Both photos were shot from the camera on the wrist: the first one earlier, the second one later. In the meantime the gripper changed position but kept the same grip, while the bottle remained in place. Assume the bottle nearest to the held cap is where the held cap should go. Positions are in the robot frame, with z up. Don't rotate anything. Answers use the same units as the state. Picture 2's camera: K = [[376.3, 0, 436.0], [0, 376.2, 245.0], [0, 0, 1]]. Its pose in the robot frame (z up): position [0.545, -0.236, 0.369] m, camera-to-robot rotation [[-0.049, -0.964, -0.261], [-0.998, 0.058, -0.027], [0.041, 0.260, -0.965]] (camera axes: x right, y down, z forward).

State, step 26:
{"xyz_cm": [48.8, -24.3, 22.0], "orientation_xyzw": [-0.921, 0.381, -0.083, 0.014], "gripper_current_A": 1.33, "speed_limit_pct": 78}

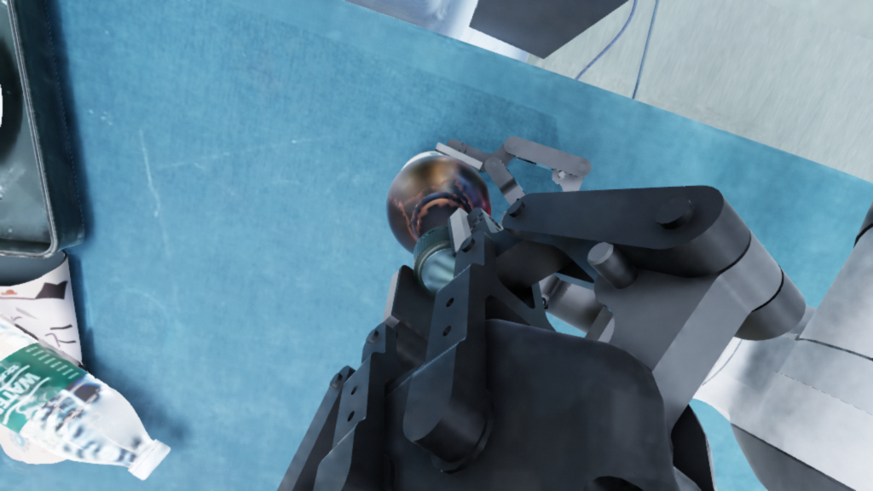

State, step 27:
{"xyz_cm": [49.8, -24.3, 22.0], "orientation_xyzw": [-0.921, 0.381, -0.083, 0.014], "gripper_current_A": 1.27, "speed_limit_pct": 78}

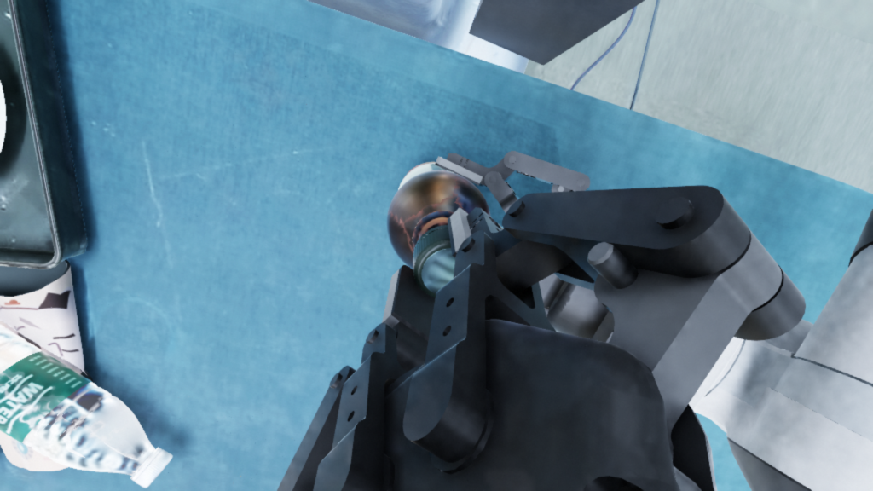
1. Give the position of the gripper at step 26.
[48.8, -24.3, 22.0]
